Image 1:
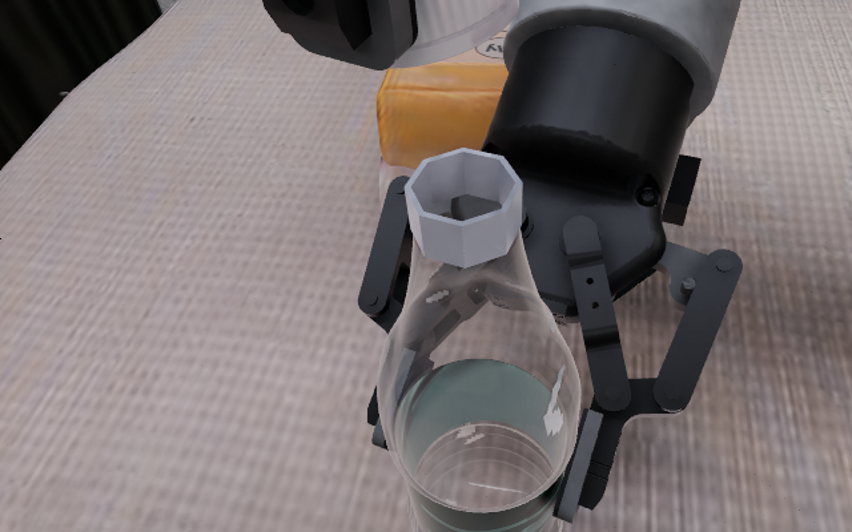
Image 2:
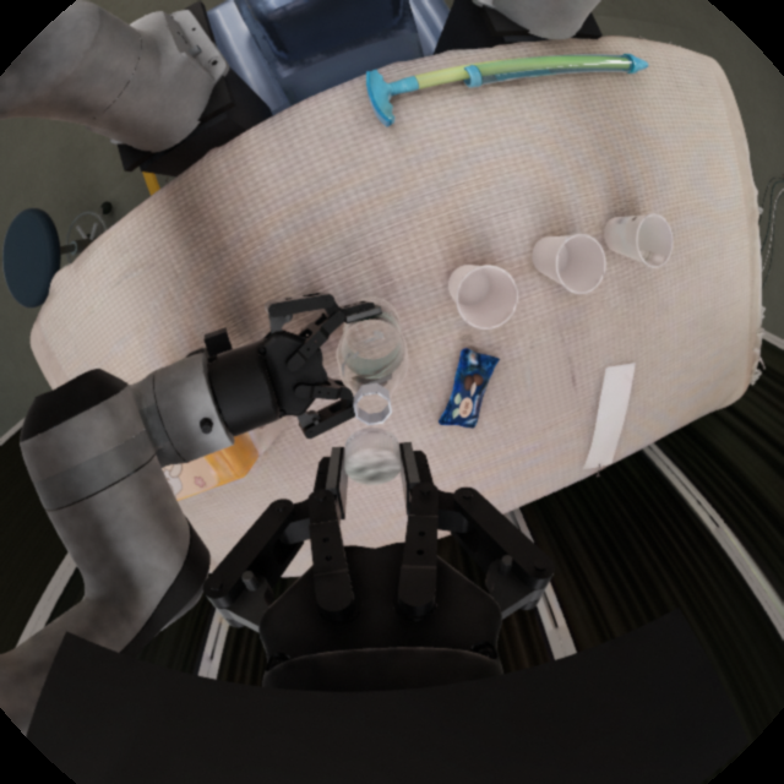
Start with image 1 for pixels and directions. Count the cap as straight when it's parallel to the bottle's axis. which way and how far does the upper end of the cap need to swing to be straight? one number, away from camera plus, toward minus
-6°

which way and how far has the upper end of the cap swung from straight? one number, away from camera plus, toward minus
+6°

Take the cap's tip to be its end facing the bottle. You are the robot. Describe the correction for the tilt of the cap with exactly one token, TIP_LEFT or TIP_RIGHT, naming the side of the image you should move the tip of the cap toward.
TIP_LEFT

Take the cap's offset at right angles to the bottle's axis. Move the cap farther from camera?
No

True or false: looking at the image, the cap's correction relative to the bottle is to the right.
True

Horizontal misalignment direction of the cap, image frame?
left
